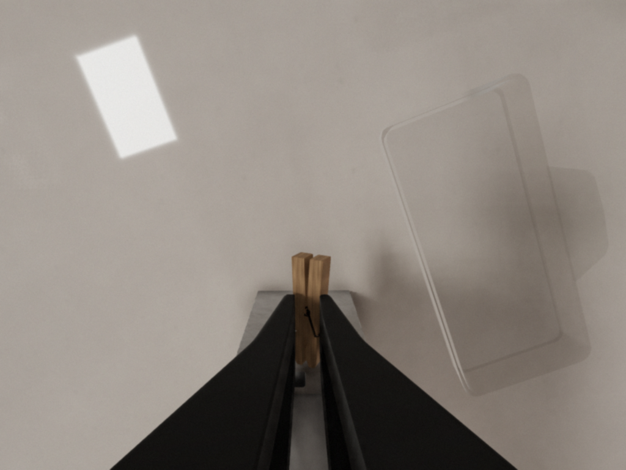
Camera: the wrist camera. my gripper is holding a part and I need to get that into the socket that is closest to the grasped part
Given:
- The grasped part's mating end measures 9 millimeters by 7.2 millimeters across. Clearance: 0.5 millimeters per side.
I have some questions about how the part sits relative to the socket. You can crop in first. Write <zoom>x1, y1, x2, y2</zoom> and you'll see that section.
<zoom>230, 280, 390, 440</zoom>
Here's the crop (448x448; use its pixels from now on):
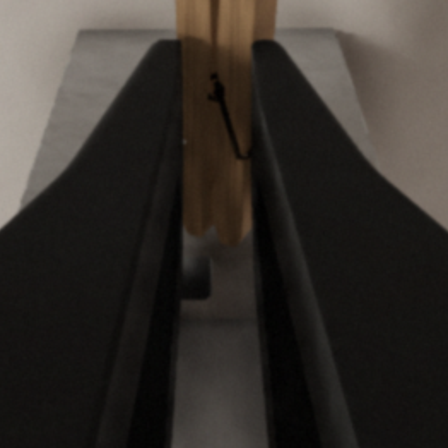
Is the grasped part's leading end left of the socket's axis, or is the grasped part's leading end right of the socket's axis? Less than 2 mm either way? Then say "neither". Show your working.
Leading end at [222, 227], socket at [169, 278]
Gap along the axis ≈ 2.5 mm
Pushed straight in, it lands at [222, 246]
Its miss has a component of 53.1 px right
Scale that way ≈ 8.52 px/mm
Offset = 53.1 / 8.52 = 6.2 mm
Answer: right
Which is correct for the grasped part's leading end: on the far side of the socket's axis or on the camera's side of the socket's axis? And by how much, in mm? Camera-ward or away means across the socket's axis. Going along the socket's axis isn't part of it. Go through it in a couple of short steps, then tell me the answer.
Leading end at [222, 227], socket at [169, 278]
Gap along the axis ≈ 2.5 mm
Pushed straight in, it lands at [222, 246]
Its miss has a component of 30.8 px away from the camera
Scale that way ≈ 5.11 px/mm
Offset = 30.8 / 5.11 = 6.0 mm
Answer: far side, 6.0 mm
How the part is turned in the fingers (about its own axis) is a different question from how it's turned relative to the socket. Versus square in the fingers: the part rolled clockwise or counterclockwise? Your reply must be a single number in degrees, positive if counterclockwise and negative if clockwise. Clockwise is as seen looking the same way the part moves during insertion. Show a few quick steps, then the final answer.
Across its leading end, its midline runs from [192, 219] to [252, 236]
Square in the fingers, that would run from [188, 227] to [255, 227]
So it's rolled about 27° clockwise
Answer: -27
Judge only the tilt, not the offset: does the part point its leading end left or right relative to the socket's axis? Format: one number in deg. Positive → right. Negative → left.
-1
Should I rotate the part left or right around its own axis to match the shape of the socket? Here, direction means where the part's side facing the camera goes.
right
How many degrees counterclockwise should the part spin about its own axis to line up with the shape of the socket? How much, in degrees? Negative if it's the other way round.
+27
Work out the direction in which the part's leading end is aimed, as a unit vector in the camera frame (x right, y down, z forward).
[-0.02, 0.98, 0.21]
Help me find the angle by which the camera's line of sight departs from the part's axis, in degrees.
58°
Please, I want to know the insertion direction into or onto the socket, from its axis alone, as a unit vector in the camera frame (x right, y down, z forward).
[0.00, 0.98, 0.22]
